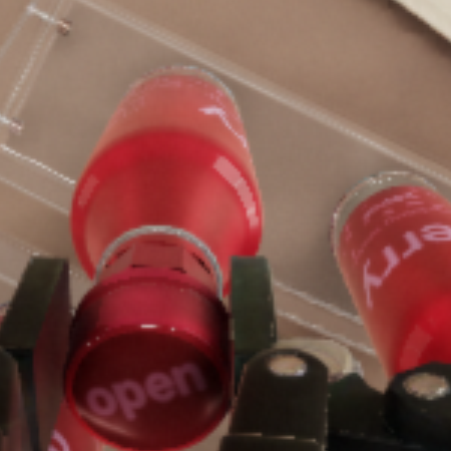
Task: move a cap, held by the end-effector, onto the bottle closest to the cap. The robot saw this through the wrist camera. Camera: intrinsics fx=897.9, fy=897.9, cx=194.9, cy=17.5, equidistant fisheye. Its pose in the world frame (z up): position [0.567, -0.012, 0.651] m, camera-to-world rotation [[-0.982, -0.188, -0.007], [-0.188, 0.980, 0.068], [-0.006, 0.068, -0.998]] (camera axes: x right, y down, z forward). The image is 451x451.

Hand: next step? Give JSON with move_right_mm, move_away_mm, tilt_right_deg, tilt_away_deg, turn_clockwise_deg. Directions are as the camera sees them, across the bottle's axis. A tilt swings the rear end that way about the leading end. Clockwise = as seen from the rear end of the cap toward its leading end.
{"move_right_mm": -0.2, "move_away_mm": -0.6, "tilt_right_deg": -1, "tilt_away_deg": -7, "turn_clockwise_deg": 0}

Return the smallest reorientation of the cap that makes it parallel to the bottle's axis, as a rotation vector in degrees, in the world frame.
[7, 2, 0]

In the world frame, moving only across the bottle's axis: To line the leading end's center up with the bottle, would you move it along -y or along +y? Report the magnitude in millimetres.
0.6 mm -y

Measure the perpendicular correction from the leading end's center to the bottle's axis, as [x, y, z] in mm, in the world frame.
[0.2, -0.6, 0.0]

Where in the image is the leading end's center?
[152, 338]

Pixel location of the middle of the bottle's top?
[153, 322]

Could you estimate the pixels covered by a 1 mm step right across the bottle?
5.5

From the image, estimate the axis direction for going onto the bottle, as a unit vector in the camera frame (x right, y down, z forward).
[0.01, -0.07, 1.00]

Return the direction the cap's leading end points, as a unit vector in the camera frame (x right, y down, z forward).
[0.00, -0.20, 0.98]

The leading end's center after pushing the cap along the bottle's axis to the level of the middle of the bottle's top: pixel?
[153, 325]
